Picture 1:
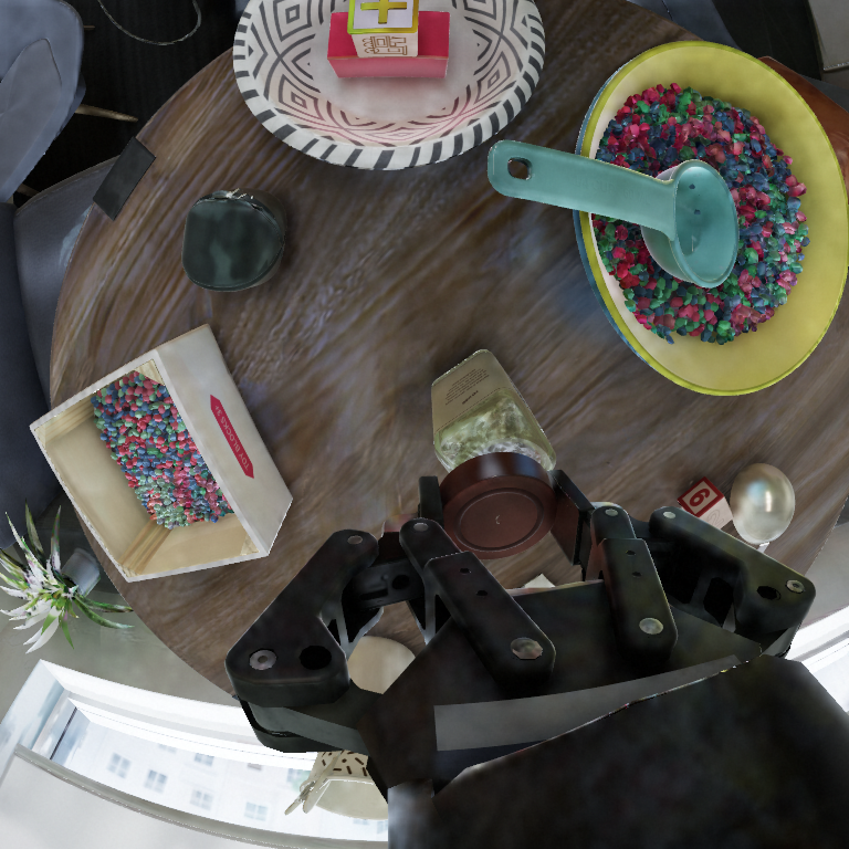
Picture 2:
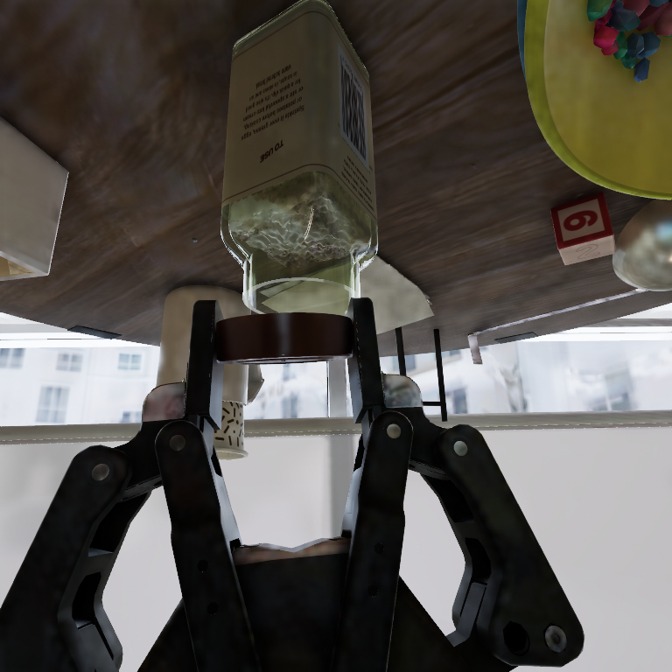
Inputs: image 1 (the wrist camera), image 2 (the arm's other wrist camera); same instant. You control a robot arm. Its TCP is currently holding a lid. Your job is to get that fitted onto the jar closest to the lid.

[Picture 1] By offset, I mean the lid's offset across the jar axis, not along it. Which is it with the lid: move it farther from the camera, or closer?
Move it closer to the camera, 1 mm.
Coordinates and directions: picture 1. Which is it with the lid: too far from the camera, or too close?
Too far from the camera, 1 mm.
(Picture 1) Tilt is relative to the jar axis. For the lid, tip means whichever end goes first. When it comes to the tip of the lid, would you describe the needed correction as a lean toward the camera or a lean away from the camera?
Away
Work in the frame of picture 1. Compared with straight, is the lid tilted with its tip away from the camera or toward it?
It's tilted with its tip toward the camera.
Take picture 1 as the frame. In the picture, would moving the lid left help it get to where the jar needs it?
No
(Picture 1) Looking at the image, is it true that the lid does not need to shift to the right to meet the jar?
No
